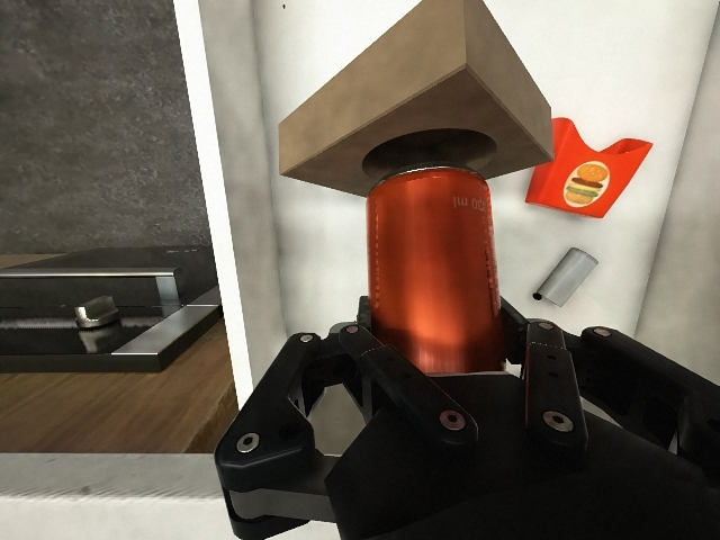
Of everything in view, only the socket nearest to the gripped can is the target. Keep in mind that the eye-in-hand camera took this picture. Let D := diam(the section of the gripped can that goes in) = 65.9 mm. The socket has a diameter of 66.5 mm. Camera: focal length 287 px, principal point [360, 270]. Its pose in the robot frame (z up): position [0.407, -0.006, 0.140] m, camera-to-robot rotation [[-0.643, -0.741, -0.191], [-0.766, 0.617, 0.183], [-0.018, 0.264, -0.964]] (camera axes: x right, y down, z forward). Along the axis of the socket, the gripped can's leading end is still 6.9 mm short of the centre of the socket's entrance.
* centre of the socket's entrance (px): [426, 163]
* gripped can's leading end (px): [423, 184]
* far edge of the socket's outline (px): [426, 184]
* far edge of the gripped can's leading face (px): [424, 201]
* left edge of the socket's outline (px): [363, 170]
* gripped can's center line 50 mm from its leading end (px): [429, 273]
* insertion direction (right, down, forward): [-0.03, -1.00, 0.05]
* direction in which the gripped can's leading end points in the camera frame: [-0.03, -0.99, 0.14]
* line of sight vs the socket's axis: 68 degrees
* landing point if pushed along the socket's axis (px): [423, 172]
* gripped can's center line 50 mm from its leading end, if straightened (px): [427, 273]
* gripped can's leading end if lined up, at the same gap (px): [426, 176]
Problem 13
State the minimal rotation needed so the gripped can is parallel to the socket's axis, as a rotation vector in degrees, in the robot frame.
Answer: [-3, -4, 0]
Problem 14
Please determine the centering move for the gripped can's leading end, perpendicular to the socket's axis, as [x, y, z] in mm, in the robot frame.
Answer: [3.5, -1.7, 11.6]
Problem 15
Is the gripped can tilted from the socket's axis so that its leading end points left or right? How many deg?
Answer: left, 1 degree
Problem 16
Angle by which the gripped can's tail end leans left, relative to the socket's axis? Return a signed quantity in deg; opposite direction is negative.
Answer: -1
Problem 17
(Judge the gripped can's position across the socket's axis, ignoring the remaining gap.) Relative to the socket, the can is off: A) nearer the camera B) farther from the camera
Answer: B
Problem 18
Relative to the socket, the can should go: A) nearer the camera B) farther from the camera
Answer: A
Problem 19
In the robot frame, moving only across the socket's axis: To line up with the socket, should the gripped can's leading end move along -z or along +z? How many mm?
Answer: +z, 11.6 mm
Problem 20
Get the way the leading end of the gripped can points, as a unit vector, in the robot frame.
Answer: [0.73, -0.56, -0.40]
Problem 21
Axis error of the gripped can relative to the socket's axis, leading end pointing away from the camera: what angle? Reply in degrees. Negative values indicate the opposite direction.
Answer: 5
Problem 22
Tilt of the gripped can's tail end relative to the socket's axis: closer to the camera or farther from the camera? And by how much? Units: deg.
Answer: closer, 5 degrees
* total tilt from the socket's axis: 5 degrees
